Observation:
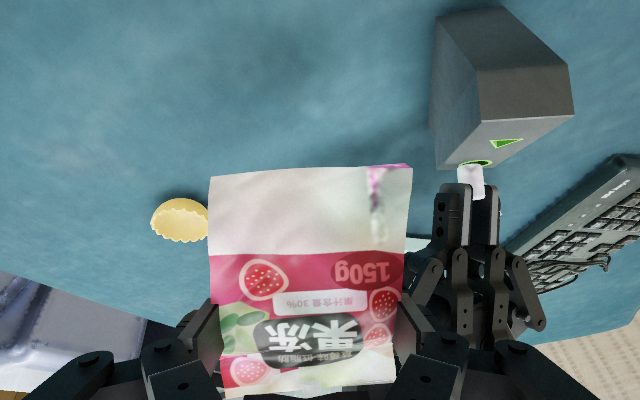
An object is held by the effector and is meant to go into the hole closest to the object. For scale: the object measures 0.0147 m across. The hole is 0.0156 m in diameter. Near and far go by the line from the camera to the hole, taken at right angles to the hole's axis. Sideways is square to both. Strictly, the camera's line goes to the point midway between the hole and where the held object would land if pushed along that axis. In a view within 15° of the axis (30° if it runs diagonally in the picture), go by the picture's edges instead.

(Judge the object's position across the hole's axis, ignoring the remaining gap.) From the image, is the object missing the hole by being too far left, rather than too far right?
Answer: Yes
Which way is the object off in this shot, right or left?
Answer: It's off to the left.
